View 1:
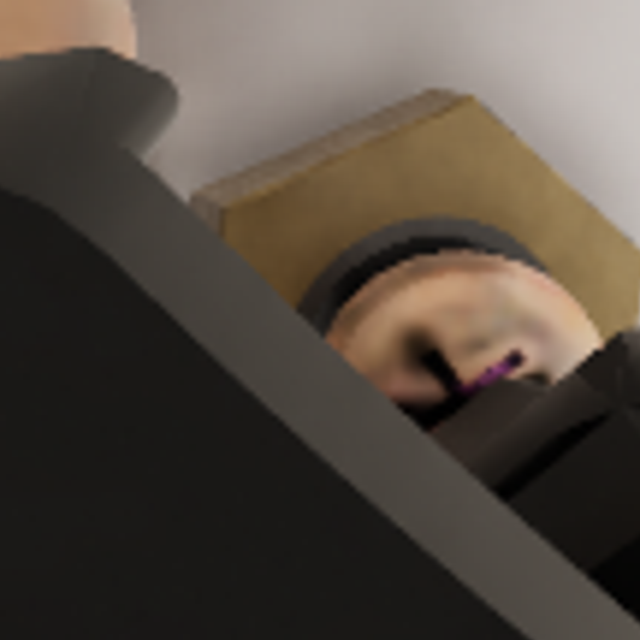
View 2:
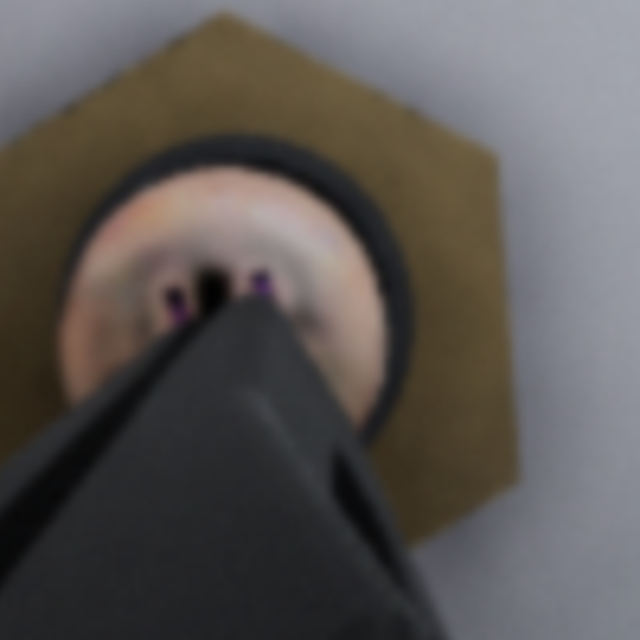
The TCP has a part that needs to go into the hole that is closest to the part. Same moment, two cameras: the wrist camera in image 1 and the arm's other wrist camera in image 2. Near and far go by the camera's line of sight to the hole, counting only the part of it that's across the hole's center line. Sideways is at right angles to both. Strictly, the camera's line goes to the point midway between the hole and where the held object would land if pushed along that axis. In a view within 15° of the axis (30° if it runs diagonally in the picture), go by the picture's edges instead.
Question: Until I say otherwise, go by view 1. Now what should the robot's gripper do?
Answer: Swing the part's tail end 8° toward the top of the picture and 16° away from the viewer, pivoting on its leading end. Then guide it straight in.
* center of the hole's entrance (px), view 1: [432, 373]
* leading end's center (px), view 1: [453, 380]
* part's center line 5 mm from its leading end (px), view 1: [463, 393]
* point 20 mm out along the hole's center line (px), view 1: [535, 422]
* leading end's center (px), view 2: [230, 317]
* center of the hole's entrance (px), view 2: [233, 318]
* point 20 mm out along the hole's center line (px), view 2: [223, 330]
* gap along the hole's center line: 4 mm
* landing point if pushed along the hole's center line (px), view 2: [232, 314]
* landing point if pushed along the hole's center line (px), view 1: [434, 371]
